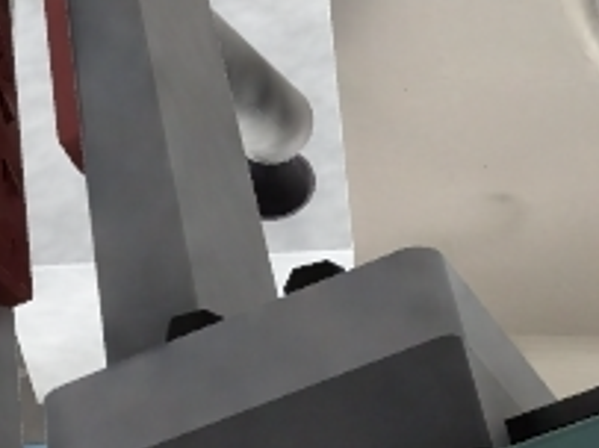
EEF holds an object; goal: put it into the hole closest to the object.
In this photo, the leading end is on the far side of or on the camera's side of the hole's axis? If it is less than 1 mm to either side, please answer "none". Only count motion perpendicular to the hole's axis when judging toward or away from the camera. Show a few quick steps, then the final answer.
Leading end at (279, 129), hole at (267, 182)
Gap along the axis ≈ 18.6 mm
Pushed straight in, it lands at (286, 215)
Its miss has a component of 34.6 px towards the camera
Scale that way ≈ 6.38 px/mm
Offset = 34.6 / 6.38 = 5.4 mm
So: Camera's side

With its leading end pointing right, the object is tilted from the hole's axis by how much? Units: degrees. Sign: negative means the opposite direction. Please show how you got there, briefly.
Leading end at (279, 129)
10 mm back along its center line: (245, 100)
If it were straight, that would be at (276, 78)
The difference has a component of 32.1 px left
At about 8.62 px/mm, that's 32.1 / 8.62 = 3.7 mm
Its tail end leans asin(3.7 / 10) = 22° that way, so its leading end points right
So: 22

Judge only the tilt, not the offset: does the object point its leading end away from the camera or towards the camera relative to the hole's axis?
Away
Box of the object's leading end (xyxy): [242, 91, 318, 167]
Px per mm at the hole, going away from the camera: 6.3
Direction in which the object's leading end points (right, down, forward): [0.48, 0.40, 0.78]
